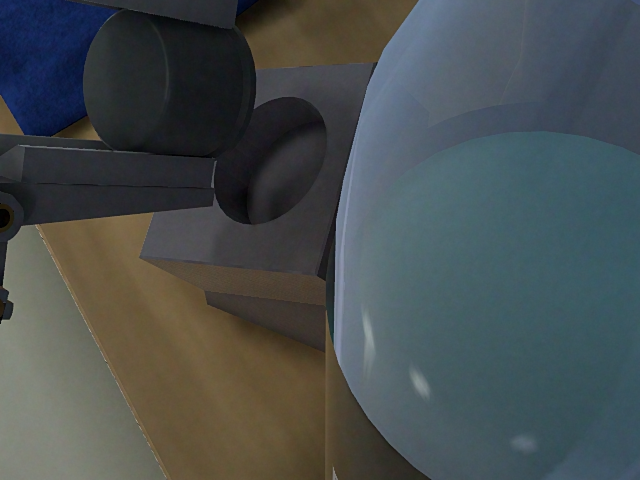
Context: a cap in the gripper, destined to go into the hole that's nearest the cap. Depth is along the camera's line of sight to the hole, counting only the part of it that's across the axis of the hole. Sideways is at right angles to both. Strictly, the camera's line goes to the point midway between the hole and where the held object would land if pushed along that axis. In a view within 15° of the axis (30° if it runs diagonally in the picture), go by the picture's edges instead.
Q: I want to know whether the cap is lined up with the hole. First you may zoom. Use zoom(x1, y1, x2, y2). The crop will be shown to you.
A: zoom(100, 0, 410, 310)
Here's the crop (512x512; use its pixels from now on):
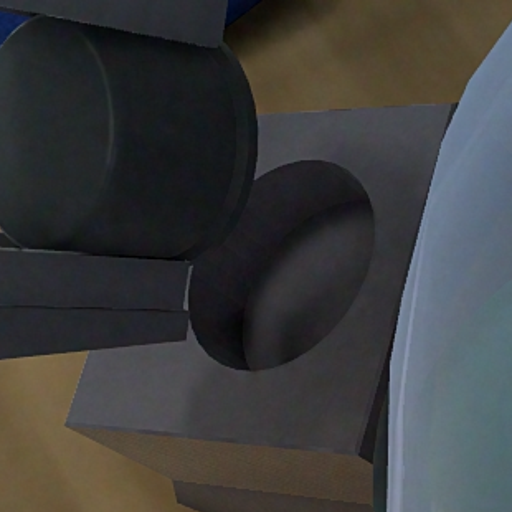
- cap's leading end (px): (171, 147)
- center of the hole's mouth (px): (278, 263)
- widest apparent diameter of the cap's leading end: 247 px
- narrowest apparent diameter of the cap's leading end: 165 px
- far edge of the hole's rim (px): (216, 217)
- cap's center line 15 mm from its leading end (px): (96, 139)
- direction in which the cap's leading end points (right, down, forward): [0.66, -0.03, 0.75]
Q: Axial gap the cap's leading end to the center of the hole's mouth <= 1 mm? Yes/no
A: no
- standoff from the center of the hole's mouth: 32 mm
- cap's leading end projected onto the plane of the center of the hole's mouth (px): (291, 235)
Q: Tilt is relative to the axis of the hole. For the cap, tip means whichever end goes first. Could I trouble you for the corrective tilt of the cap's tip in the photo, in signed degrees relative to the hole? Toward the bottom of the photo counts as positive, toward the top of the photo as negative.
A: +22°
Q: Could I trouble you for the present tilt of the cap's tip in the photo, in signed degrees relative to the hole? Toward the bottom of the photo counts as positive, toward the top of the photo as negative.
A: -22°
